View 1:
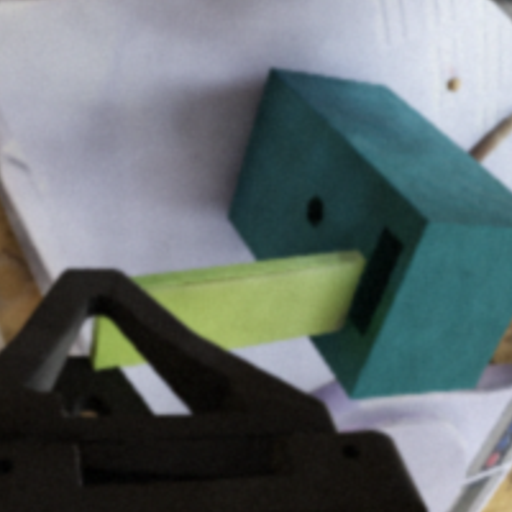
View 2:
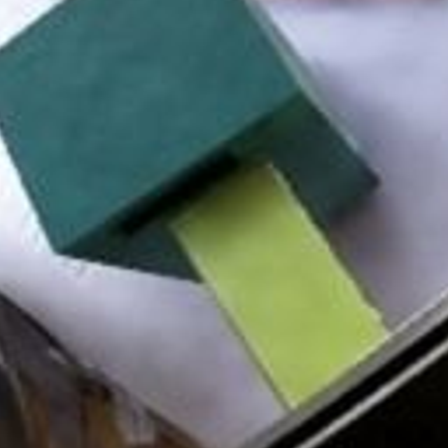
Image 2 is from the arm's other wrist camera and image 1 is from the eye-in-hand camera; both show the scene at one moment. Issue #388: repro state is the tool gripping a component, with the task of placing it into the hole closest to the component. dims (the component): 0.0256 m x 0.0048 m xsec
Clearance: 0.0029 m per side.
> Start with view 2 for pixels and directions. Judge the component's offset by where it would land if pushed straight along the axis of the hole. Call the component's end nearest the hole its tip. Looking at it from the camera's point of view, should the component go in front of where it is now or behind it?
front
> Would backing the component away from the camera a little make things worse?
Yes
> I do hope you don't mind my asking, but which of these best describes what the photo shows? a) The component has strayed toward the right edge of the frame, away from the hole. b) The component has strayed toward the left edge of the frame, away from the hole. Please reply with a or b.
a
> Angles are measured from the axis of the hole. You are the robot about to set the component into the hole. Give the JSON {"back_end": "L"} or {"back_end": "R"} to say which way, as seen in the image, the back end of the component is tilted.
{"back_end": "R"}
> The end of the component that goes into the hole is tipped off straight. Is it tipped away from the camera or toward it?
away
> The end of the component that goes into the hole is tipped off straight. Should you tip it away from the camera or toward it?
toward
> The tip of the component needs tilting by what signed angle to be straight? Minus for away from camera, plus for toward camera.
+6°
